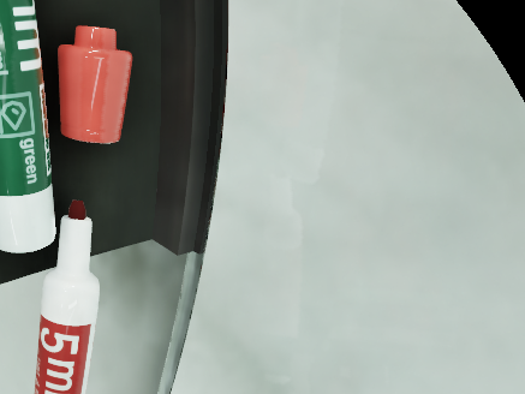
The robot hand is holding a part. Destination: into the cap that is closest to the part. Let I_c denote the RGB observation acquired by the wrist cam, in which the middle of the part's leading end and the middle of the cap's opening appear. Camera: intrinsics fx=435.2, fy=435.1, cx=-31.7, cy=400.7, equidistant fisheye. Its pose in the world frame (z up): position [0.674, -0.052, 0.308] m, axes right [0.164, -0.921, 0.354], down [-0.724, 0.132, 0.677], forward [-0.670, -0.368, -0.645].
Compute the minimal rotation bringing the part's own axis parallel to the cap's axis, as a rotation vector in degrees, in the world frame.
[2, -11, 6]

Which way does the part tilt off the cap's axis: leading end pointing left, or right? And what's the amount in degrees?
1° left

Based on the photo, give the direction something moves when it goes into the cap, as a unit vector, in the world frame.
[0.97, 0.23, 0.01]

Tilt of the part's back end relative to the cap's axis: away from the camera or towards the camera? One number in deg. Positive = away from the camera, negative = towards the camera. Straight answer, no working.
-13

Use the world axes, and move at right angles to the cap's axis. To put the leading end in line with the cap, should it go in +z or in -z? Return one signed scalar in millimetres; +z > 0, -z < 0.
0.2

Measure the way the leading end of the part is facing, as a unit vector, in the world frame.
[0.98, 0.12, -0.18]
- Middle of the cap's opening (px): (90,136)
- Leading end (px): (77,200)
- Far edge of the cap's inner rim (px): (90,131)
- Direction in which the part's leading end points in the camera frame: [-0.02, -0.81, -0.58]
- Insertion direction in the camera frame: [-0.05, -0.67, -0.74]
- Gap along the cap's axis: 18.8 mm
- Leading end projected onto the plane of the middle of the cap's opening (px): (82,136)
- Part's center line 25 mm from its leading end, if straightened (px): (70,275)
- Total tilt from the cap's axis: 13°
